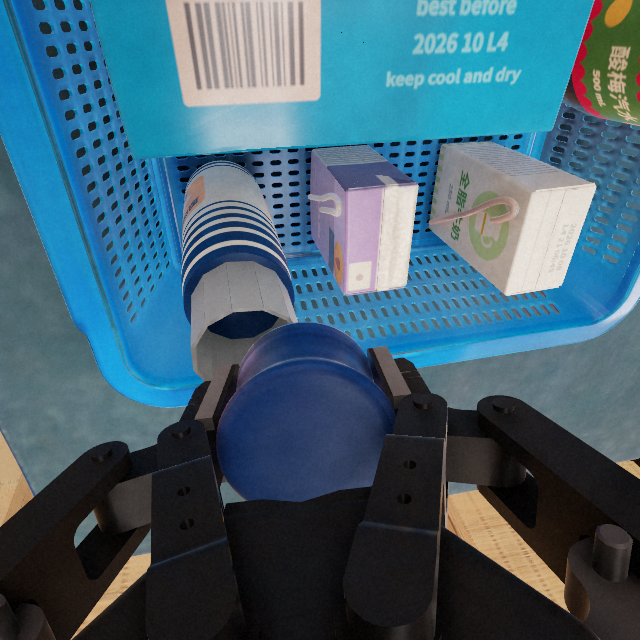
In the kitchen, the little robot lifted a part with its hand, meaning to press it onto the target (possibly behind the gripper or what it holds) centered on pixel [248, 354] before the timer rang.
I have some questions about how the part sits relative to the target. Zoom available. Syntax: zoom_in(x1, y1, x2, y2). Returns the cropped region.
zoom_in(90, 240, 410, 560)
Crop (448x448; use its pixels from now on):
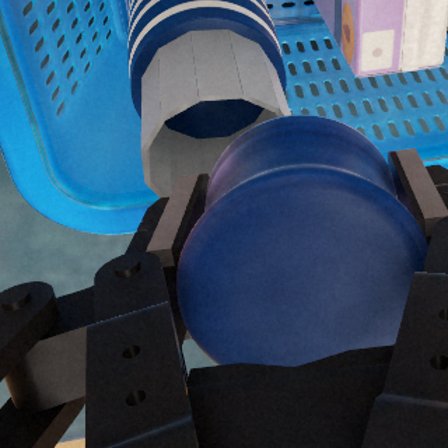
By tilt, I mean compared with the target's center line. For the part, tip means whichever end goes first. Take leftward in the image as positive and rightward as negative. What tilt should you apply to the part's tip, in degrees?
7°
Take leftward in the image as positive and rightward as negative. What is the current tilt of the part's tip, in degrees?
-7°
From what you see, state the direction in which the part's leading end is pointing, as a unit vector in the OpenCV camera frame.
[-0.06, -0.32, 0.95]
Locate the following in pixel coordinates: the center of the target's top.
[222, 160]
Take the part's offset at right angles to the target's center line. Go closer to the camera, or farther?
Closer.
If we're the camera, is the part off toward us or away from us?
away from us
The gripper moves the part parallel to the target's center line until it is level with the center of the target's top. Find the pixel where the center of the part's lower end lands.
[290, 165]
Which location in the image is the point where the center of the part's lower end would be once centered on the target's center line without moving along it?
[228, 199]
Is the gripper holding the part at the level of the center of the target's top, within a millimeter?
no
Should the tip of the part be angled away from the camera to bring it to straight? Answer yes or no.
no
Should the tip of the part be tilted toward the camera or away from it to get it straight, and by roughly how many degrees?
Toward the camera, 17°
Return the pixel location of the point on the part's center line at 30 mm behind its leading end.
[305, 272]
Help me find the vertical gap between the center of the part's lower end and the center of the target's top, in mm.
15.1 mm
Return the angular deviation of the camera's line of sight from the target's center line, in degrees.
39 deg
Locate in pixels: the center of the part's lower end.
[301, 203]
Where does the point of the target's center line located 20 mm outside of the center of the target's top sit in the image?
[230, 213]
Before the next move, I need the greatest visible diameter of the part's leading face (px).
189 px
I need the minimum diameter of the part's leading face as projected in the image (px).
169 px
